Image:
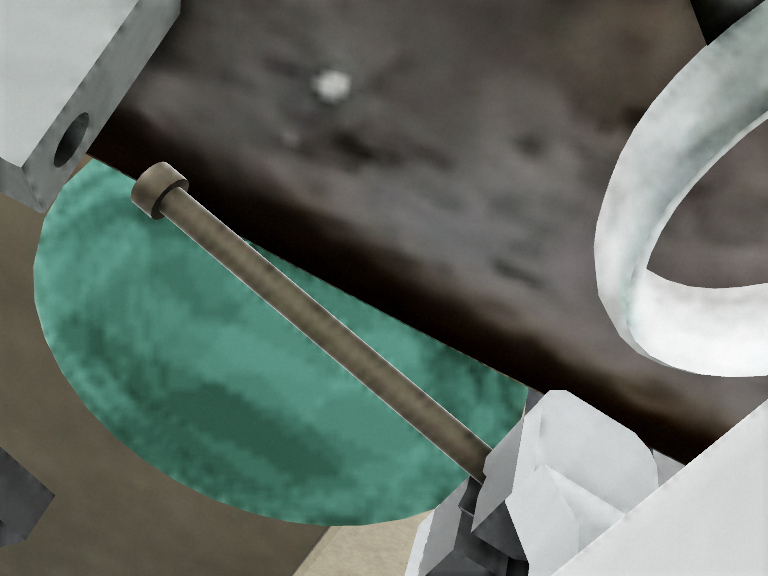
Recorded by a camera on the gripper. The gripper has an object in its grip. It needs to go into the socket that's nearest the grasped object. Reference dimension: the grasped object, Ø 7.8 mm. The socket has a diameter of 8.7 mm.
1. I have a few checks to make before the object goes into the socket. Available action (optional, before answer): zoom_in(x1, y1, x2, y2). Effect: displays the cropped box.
zoom_in(0, 0, 380, 380)
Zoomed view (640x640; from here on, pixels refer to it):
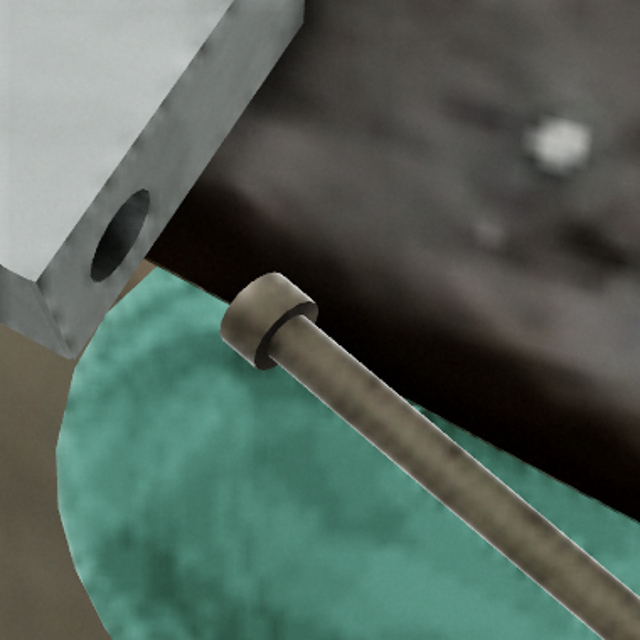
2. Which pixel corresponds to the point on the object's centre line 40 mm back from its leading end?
(589, 591)
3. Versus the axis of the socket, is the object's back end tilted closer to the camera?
Yes
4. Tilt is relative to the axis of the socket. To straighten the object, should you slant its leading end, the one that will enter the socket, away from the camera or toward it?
toward
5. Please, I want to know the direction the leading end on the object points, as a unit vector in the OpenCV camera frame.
[-0.77, -0.63, 0.12]
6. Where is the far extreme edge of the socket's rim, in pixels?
(134, 243)
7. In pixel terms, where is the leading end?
(252, 307)
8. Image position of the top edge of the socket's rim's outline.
(147, 189)
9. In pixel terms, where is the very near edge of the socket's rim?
(106, 228)
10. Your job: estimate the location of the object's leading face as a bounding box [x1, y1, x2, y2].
[219, 272, 283, 341]
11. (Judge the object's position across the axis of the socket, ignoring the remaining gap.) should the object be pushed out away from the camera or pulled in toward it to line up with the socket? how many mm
pulled in toward the camera, 9.1 mm
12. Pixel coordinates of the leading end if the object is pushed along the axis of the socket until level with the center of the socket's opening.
(148, 249)
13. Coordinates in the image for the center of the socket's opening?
(120, 236)
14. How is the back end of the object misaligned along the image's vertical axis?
Tilted down
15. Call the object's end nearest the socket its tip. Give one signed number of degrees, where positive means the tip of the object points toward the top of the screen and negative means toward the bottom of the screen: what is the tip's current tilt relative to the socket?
11
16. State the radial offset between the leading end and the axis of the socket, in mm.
9.1 mm
